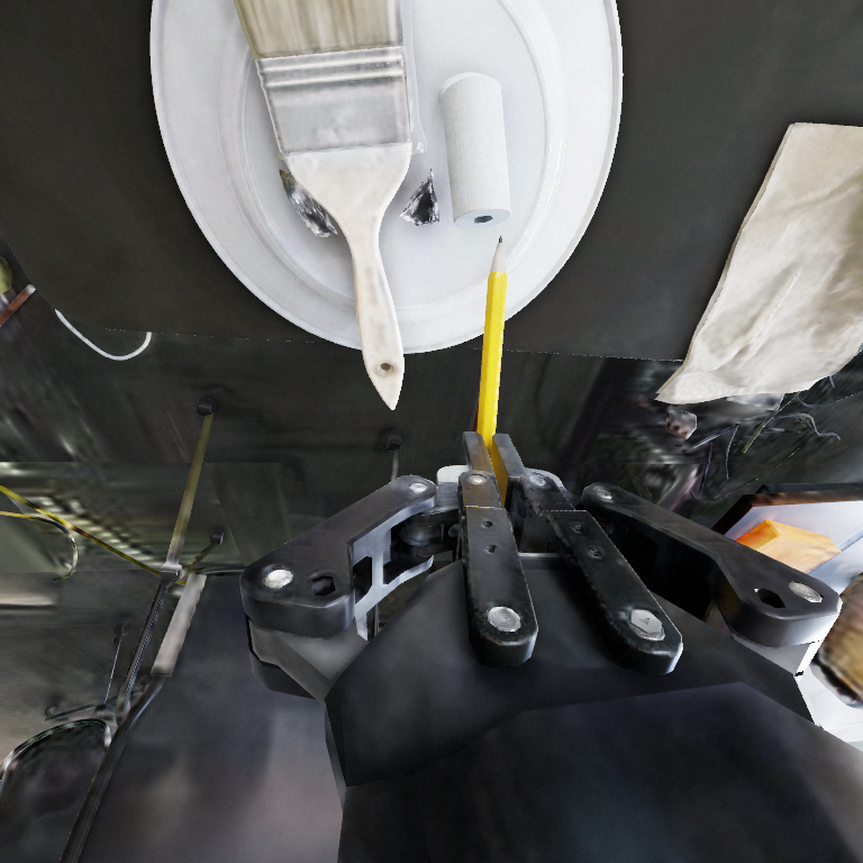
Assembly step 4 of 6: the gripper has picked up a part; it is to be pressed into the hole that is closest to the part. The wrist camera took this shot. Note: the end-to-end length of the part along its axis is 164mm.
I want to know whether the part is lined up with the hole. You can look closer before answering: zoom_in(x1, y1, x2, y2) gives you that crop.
zoom_in(430, 160, 570, 300)
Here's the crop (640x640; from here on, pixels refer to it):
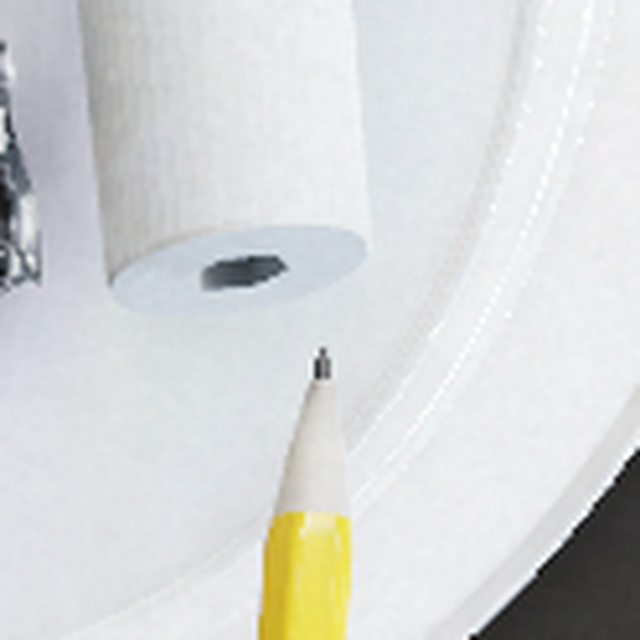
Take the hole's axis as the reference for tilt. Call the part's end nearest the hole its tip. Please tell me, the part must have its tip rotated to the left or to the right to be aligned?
To the left.
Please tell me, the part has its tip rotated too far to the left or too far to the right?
Too far to the right.
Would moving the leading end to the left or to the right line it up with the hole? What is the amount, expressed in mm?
6 mm left
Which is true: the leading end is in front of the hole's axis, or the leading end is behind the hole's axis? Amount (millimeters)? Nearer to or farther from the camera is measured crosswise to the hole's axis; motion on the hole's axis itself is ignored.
1 mm in front
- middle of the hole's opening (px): [238, 273]
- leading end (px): [324, 347]
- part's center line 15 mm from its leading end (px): [309, 539]
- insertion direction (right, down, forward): [-0.12, -0.98, -0.16]
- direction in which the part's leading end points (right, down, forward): [0.05, -0.98, -0.17]
